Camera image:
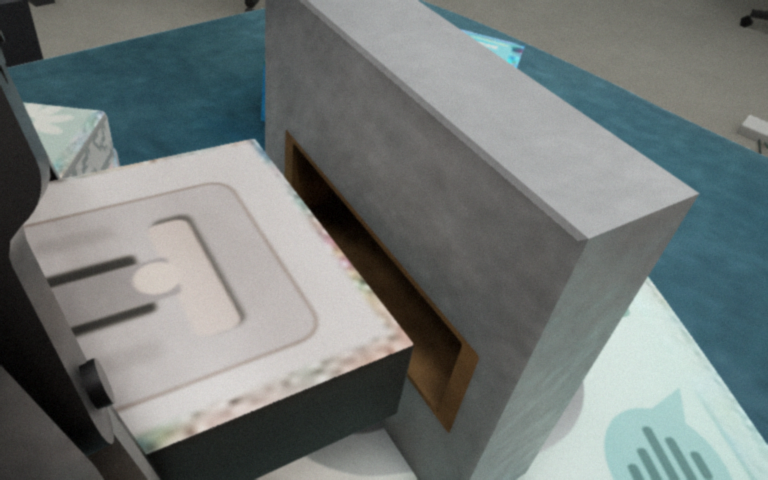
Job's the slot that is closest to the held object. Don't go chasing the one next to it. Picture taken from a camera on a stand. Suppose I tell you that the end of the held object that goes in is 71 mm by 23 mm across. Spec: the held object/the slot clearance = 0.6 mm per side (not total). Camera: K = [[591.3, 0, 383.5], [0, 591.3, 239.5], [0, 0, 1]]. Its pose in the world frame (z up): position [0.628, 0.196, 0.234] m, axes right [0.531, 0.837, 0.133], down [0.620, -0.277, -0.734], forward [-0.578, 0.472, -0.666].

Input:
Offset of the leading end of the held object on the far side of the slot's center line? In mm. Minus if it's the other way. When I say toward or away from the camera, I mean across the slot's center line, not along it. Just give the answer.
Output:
-3.5
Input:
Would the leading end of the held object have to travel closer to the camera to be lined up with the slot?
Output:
No
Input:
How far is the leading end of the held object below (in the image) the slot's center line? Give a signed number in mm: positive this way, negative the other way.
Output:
-3.7
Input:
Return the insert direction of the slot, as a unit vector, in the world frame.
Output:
[0.00, 1.00, 0.00]
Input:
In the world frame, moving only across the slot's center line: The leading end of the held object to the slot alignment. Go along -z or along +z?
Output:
-z
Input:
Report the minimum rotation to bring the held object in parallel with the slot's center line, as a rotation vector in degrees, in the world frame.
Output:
[-1, 0, 0]
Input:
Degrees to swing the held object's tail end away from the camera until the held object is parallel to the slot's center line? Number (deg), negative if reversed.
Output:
-1
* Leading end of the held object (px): (319, 262)
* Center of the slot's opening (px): (358, 265)
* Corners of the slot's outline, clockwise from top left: (293, 142), (462, 344), (437, 413), (290, 214)
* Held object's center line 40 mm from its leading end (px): (135, 325)
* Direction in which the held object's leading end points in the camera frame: [0.84, -0.29, 0.46]
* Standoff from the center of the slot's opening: 10.5 mm
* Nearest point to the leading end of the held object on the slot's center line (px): (319, 279)
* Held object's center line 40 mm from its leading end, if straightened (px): (134, 323)
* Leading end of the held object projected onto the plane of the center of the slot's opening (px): (359, 248)
